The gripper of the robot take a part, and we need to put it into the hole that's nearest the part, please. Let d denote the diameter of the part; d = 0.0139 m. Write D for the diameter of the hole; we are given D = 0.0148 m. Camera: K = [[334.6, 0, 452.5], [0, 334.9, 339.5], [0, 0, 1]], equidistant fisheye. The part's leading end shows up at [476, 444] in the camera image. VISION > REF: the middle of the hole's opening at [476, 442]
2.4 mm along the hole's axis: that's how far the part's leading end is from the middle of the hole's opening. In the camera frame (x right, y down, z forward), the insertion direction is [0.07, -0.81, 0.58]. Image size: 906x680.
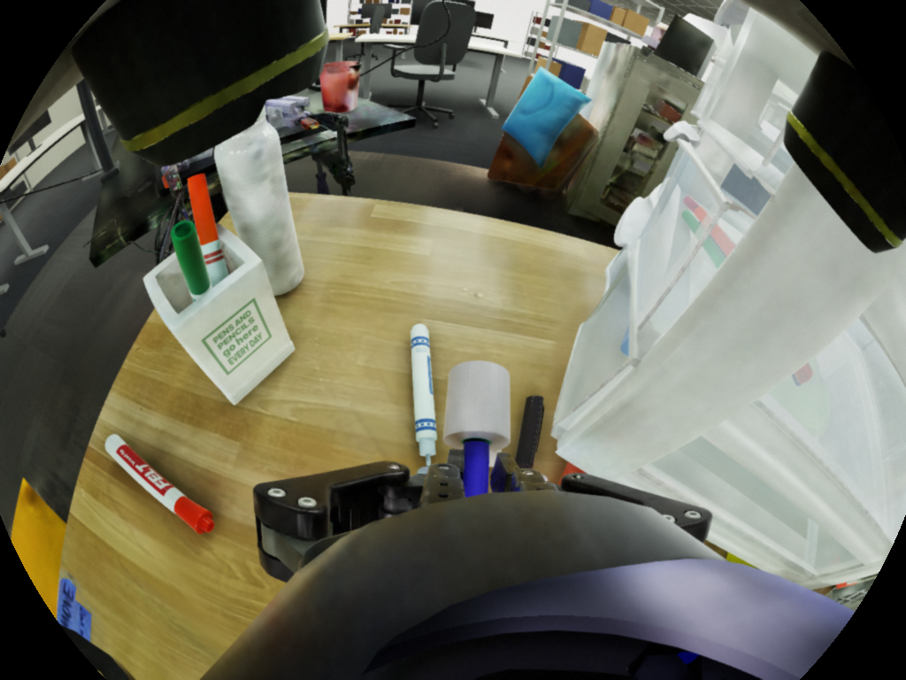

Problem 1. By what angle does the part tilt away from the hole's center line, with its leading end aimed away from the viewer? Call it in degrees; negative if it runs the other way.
0
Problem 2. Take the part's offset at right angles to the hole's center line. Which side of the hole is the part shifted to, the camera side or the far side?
The camera side, 3 mm.
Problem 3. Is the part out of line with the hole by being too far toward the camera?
Yes
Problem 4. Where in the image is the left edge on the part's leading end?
[463, 444]
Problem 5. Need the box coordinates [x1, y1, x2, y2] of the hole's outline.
[462, 438, 490, 446]
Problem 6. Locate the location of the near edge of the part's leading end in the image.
[476, 440]
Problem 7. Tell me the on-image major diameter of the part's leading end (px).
26
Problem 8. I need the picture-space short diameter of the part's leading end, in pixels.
8
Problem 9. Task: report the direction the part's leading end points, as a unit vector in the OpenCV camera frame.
[0.07, -0.81, 0.58]
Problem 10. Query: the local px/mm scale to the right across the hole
1.9
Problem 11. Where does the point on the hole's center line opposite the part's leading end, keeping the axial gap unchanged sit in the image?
[476, 446]
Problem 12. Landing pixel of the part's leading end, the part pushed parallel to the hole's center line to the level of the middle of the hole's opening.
[476, 440]
